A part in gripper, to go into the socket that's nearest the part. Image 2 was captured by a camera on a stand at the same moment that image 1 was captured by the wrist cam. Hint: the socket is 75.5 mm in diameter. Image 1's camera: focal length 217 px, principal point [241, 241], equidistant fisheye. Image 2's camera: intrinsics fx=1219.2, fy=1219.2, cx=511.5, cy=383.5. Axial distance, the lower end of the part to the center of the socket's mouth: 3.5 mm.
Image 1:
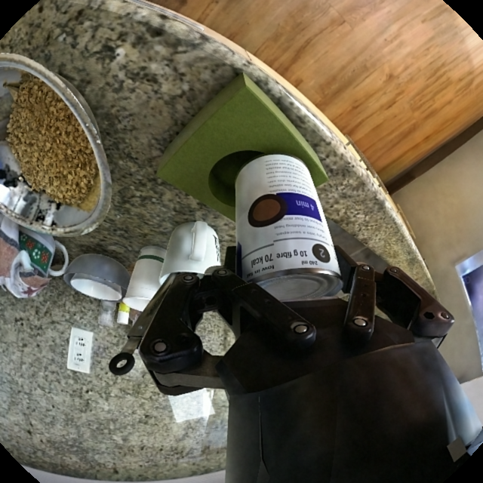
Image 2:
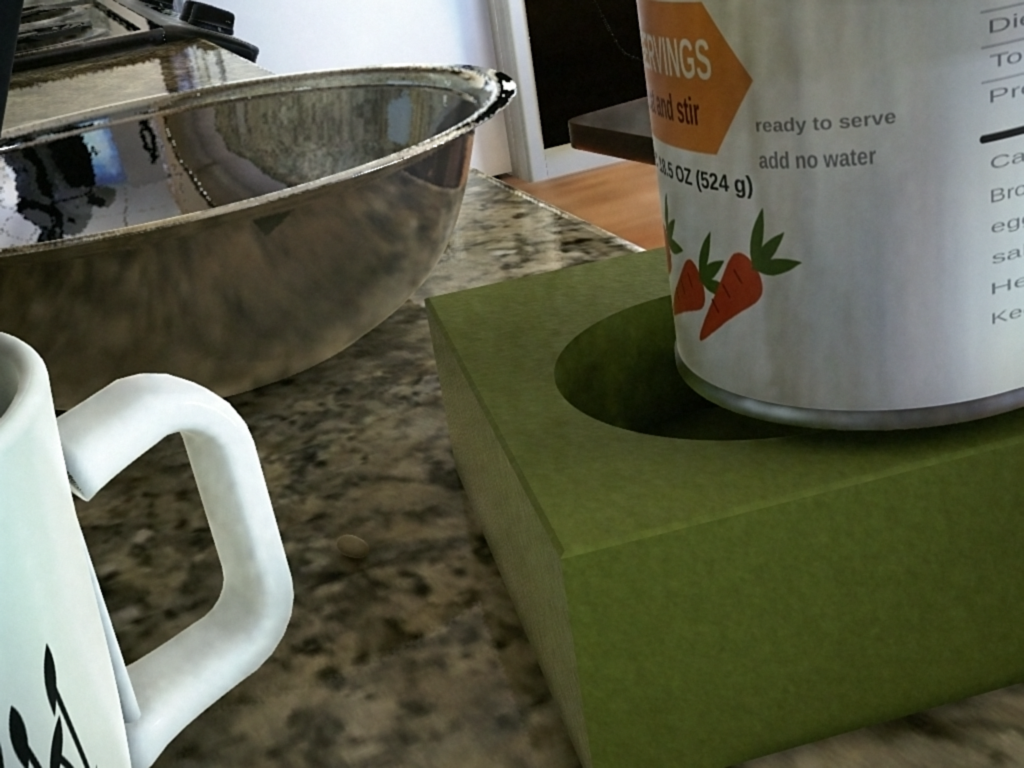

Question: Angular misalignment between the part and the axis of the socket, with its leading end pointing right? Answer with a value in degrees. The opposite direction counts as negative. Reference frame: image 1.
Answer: 1
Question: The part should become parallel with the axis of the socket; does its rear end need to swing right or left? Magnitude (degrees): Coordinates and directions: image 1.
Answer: 1° right
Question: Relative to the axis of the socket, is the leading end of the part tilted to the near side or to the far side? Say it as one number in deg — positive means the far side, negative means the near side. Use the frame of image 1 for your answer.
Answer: 0
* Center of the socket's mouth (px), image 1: [247, 182]
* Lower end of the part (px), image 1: [273, 183]
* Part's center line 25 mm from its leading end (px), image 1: [276, 202]
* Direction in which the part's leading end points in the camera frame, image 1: [-0.02, -0.84, 0.55]
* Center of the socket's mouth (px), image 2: [746, 350]
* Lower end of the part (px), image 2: [879, 339]
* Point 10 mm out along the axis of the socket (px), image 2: [743, 302]
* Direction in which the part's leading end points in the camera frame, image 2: [0.16, 0.91, 0.39]
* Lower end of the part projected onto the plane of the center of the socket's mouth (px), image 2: [880, 357]
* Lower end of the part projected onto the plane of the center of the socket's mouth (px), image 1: [272, 181]
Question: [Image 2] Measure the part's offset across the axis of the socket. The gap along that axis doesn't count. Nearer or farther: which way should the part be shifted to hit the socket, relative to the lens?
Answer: Farther
